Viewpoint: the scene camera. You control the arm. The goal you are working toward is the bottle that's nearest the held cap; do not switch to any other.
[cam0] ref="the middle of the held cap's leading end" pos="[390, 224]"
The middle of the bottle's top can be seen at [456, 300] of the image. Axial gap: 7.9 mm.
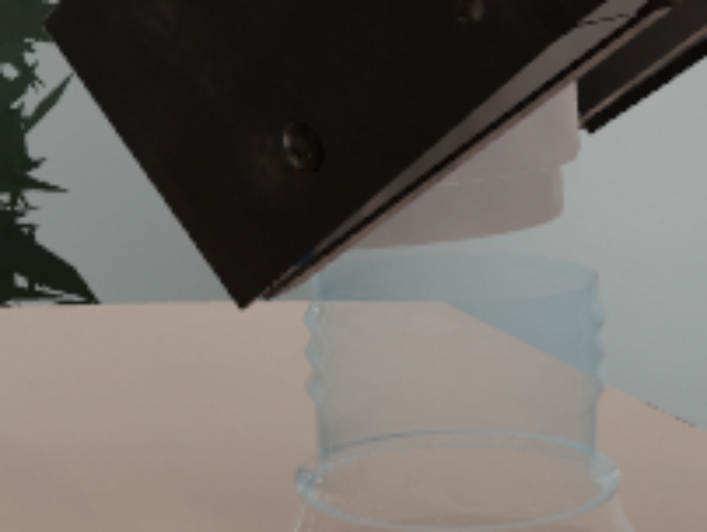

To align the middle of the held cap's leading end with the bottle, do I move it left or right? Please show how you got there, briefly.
Leading end at [390, 224], bottle at [456, 300]
Gap along the axis ≈ 7.9 mm
Pushed straight on, it lands at [391, 317]
Its miss has a component of 64.7 px left
Scale that way ≈ 11.62 px/mm
Offset = 64.7 / 11.62 = 5.6 mm
Answer: right
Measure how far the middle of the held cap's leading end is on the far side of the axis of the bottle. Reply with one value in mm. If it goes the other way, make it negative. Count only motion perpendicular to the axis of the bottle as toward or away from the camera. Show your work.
Leading end at [390, 224], bottle at [456, 300]
Gap along the axis ≈ 7.9 mm
Pushed straight on, it lands at [391, 317]
Its miss has a component of 16.3 px toward the camera
Scale that way ≈ 2.18 px/mm
Offset = 16.3 / 2.18 = 7.5 mm
Answer: -7.5
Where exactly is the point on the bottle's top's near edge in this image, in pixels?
[459, 330]
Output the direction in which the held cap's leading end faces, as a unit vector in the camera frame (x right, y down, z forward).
[0.06, 0.98, 0.19]
